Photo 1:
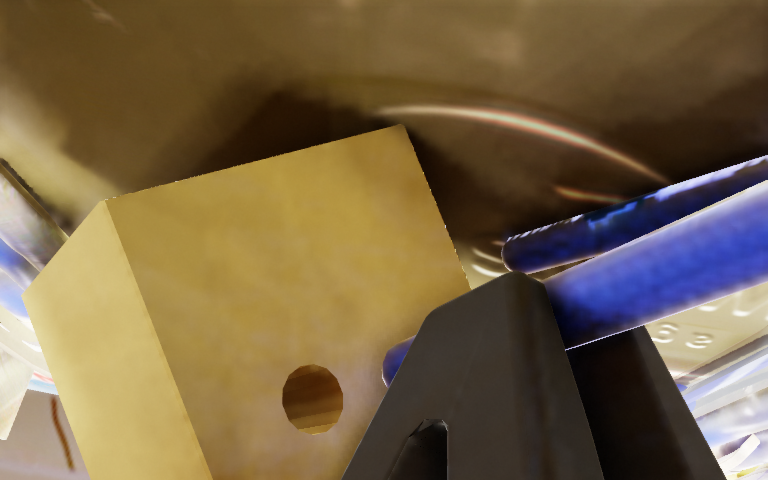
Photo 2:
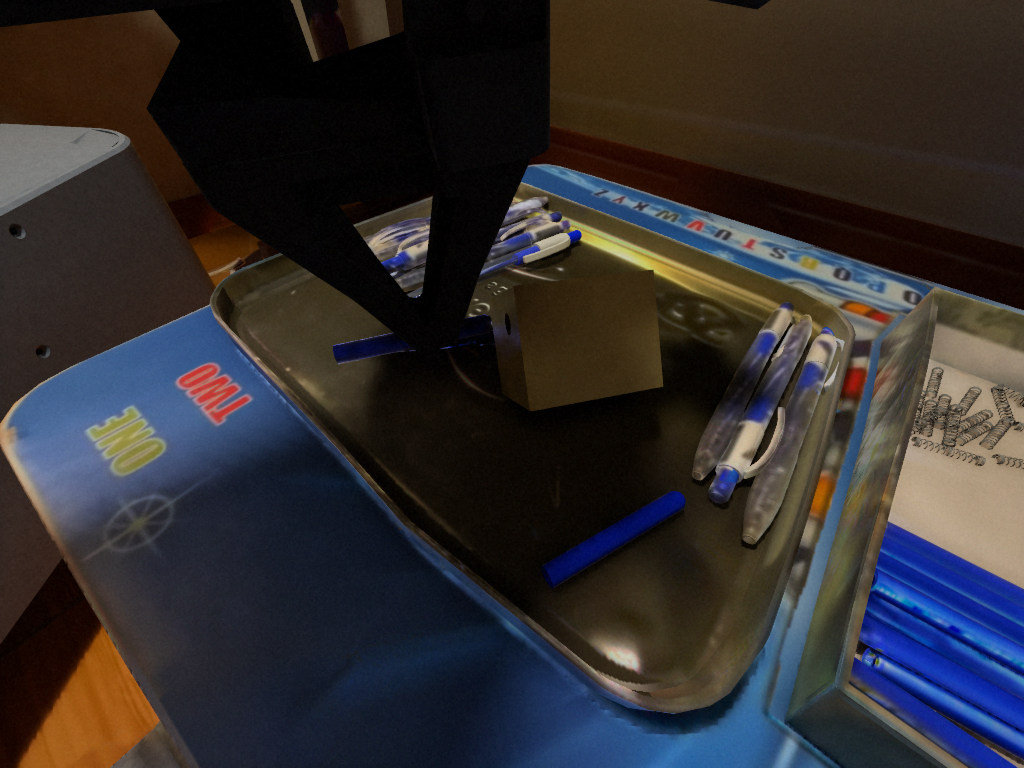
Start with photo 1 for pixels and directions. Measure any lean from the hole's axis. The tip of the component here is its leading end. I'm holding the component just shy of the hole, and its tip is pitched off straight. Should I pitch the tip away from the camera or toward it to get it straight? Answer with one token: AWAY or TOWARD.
AWAY
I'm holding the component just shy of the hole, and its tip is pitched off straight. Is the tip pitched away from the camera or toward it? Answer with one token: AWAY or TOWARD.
TOWARD
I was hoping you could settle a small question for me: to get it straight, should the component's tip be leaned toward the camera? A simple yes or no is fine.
No
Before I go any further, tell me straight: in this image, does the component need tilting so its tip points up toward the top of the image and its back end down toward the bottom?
Yes
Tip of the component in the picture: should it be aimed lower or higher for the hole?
higher
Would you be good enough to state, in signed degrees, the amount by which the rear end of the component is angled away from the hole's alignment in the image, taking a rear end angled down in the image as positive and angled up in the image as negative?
-4°
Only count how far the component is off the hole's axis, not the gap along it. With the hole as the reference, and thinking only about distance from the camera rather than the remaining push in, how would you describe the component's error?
Further from the camera than the target
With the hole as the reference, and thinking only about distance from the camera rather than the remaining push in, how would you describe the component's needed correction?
Closer to the camera
